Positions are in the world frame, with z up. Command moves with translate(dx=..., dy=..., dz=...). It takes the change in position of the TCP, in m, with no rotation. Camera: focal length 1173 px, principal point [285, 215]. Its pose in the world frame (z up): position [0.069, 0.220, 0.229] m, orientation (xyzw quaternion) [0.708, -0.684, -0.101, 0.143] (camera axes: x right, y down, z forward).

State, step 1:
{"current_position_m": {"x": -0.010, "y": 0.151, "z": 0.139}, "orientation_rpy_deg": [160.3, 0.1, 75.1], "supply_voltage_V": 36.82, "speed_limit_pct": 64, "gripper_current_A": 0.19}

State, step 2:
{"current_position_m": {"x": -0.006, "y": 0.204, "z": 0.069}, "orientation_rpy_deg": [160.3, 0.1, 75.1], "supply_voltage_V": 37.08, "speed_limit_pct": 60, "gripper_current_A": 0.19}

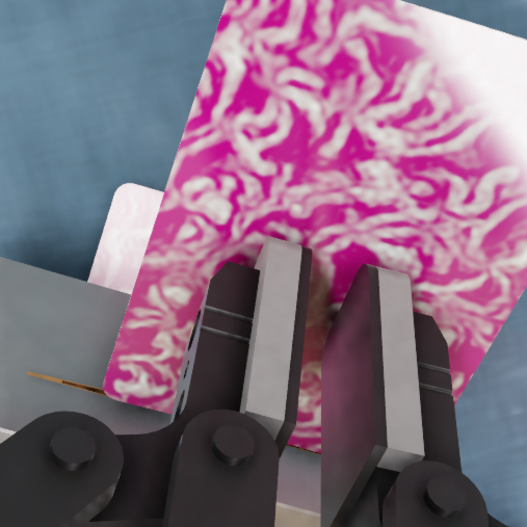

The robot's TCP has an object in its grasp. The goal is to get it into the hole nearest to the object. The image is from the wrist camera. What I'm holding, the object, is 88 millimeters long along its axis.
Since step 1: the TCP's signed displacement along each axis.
{"x": 0.004, "y": 0.053, "z": -0.070}
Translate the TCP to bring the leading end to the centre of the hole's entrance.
translate(dx=0.000, dy=0.006, dz=-0.004)
